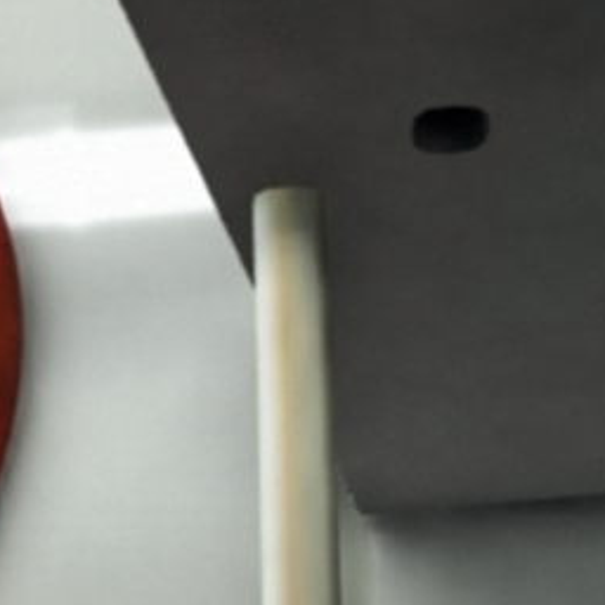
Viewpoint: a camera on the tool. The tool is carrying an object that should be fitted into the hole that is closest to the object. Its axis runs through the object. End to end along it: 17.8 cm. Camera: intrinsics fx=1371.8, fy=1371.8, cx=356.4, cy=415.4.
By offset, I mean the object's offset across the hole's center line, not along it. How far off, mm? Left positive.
10.0 mm
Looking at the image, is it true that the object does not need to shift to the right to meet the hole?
No
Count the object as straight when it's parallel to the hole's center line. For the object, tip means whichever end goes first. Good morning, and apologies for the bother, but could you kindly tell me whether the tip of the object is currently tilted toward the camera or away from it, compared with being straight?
Toward
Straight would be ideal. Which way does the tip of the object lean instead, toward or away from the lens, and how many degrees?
Toward the lens, 4°
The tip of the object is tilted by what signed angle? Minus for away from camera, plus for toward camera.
+4°
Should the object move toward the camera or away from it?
away
